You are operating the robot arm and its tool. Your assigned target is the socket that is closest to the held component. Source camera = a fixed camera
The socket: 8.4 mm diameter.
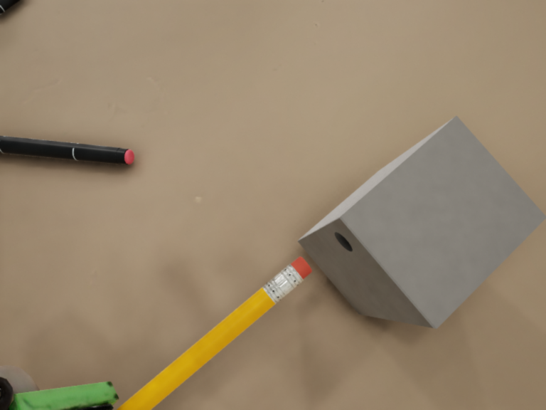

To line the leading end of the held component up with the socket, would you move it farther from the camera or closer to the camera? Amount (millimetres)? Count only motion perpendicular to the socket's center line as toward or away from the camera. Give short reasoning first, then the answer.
Leading end at [306, 263], socket at [343, 241]
Gap along the axis ≈ 13.3 mm
Pushed straight in, it lands at [335, 238]
Its miss has a component of 3.6 px farther from the camera
Scale that way ≈ 0.81 px/mm
Offset = 3.6 / 0.81 = 4.4 mm
So: closer, 4.4 mm
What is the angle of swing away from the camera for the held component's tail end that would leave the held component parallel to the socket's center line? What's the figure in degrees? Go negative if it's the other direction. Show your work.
If it were straight, the held component would be seen about 79° from end-on
It's seen about 86° from end-on
Its tail end leans 86 - 79 = 7° farther from the camera, so its leading end points closer to the camera
So: -7
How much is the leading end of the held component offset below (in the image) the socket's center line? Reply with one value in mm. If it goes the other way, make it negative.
-2.7
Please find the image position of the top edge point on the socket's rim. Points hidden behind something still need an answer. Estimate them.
[334, 232]
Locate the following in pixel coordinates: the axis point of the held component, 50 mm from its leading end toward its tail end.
[190, 361]
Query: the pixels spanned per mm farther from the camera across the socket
0.8
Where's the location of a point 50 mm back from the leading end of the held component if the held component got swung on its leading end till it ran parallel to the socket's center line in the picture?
[189, 366]
